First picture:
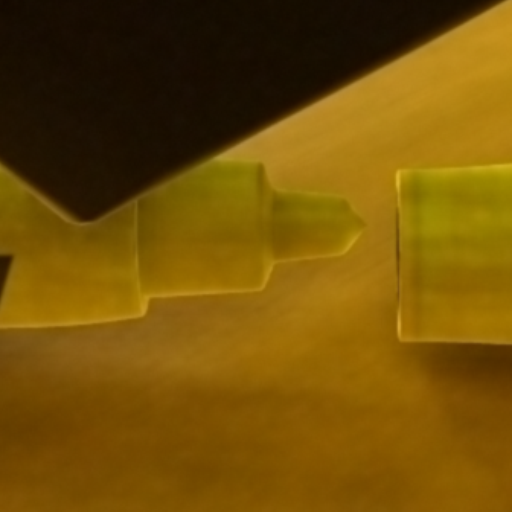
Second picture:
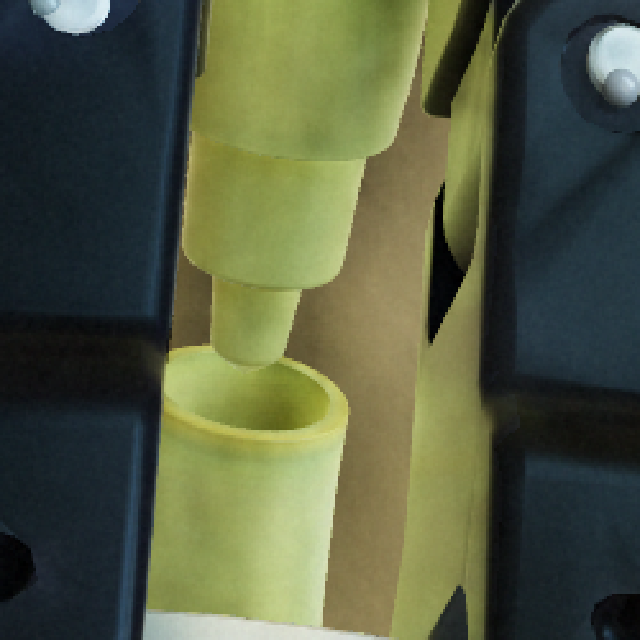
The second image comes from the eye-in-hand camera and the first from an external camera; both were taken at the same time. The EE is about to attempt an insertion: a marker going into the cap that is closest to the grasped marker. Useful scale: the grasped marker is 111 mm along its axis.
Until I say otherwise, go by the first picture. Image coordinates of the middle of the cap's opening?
(398, 255)
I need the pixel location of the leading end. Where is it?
(366, 225)
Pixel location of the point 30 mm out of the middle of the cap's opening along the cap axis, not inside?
(54, 259)
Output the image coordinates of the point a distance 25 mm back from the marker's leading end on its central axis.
(73, 226)
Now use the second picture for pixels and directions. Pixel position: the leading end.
(243, 374)
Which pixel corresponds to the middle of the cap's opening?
(245, 390)
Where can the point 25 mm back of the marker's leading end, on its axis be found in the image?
(295, 39)
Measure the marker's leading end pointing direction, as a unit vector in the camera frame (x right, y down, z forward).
[-0.15, 0.96, 0.23]
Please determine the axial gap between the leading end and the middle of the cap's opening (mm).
3 mm
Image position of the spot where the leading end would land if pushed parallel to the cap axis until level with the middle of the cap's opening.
(236, 410)
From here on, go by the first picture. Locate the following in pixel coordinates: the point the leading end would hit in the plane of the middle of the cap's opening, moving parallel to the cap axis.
(398, 224)
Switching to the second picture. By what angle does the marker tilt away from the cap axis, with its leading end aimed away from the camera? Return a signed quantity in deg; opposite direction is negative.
1.4
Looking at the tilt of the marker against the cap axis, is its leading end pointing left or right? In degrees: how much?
right, 1.5 degrees
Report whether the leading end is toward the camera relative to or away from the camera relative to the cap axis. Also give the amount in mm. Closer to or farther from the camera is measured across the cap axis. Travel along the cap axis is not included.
toward, 4 mm
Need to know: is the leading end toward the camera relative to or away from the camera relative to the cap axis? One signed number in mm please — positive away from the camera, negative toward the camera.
-4
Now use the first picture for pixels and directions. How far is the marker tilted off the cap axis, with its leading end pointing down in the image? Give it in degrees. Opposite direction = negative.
0.3
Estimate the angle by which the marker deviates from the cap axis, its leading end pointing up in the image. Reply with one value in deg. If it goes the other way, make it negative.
-0.3
